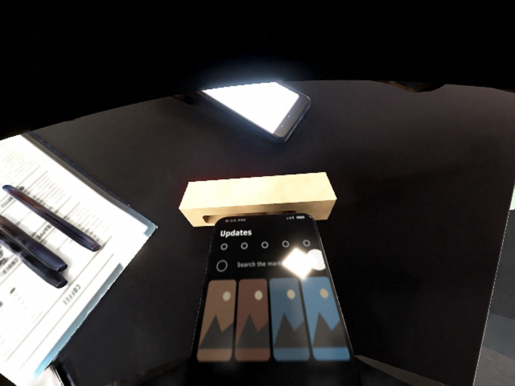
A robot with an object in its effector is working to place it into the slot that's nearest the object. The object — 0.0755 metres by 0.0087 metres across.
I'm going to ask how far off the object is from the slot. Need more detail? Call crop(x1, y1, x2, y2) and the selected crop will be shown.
crop(140, 106, 420, 386)
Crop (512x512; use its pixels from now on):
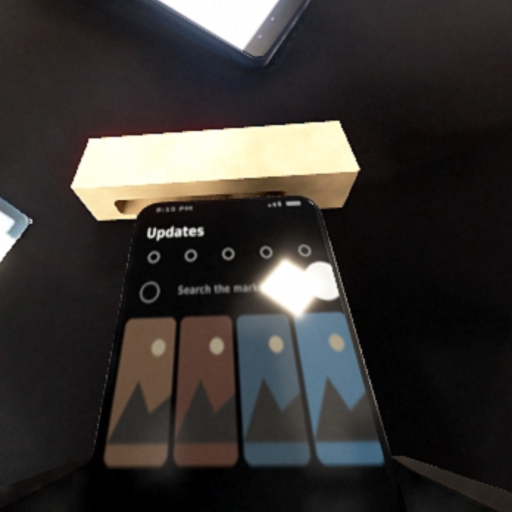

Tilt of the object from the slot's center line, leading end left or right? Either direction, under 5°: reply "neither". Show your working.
Leading end at (226,201)
50 mm back along its center line: (232,336)
If it were straight, that would be at (231,336)
The difference has a component of 1.0 px right
At about 3.16 px/mm, that's 1.0 / 3.16 = 0.3 mm
Its tail end leans asin(0.3 / 50) = 0° that way
So: neither

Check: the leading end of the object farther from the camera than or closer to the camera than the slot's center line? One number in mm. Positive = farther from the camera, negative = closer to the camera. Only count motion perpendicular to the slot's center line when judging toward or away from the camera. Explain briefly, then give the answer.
Leading end at (226,201), slot at (200,203)
Gap along the axis ≈ 4.8 mm
Pushed straight in, it lands at (225,192)
Its miss has a component of 10.6 px closer to the camera
Scale that way ≈ 1.23 px/mm
Offset = 10.6 / 1.23 = 8.6 mm
So: -8.6

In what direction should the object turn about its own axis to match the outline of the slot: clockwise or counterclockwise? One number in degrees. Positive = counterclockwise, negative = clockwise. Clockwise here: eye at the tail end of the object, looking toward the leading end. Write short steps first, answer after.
Across its leading end, its midline runs from (149,205) to (304,197)
Matched to the slot, that would run from (150,206) to (304,196)
So it's rolled about 1° clockwise
So: +1

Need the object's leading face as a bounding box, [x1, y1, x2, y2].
[147, 192, 306, 210]

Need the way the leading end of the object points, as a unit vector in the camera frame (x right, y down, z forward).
[-0.01, -0.76, 0.65]
